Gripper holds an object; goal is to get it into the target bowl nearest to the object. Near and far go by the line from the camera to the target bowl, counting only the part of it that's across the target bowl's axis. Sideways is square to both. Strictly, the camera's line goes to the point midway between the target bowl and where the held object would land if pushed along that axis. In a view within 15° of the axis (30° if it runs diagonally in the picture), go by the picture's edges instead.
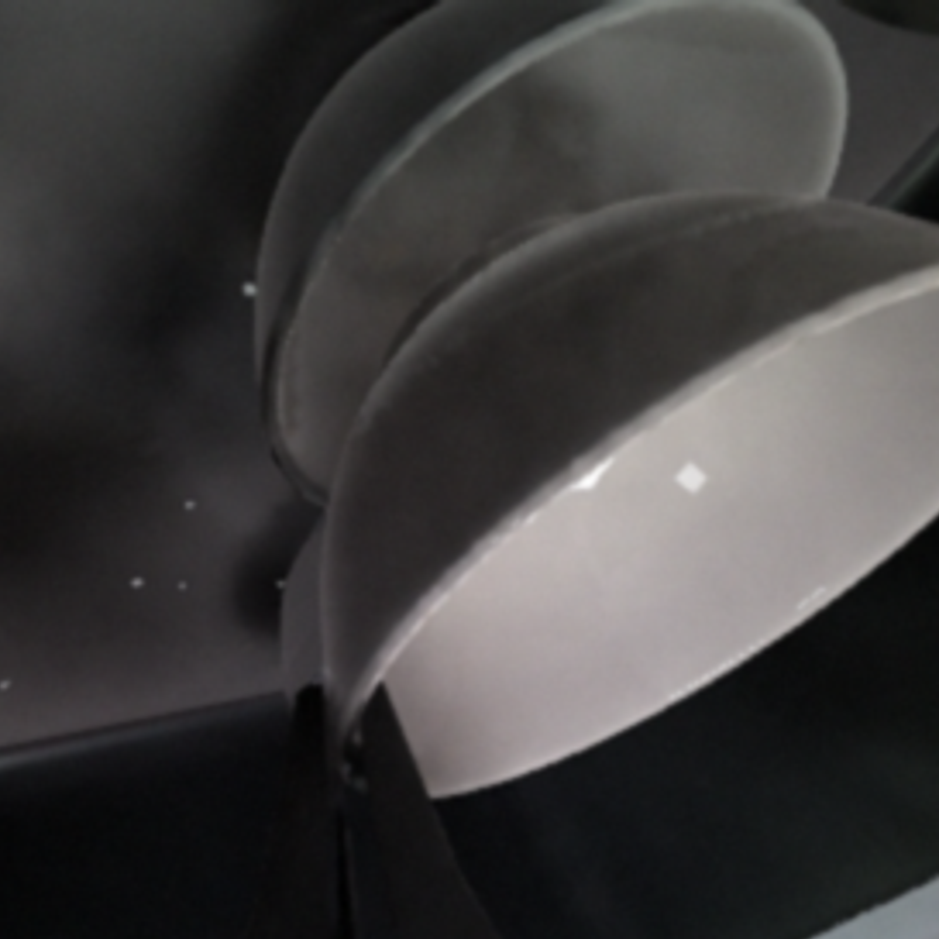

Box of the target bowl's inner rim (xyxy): [278, 6, 836, 513]
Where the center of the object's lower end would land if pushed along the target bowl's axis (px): [501, 334]
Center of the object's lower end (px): [509, 345]
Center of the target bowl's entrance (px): [561, 317]
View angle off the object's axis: 57°
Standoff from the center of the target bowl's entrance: 2.7 mm

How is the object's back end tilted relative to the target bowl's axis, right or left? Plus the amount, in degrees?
1° right

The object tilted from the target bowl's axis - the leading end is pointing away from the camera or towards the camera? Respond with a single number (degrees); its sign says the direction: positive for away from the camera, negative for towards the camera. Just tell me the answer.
+1
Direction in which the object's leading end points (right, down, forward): [-0.43, -0.74, 0.52]

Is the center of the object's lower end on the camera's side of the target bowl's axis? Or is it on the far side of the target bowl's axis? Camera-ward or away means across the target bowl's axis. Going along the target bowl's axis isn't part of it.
Camera's side

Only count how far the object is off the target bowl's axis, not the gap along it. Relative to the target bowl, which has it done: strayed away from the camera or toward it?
toward
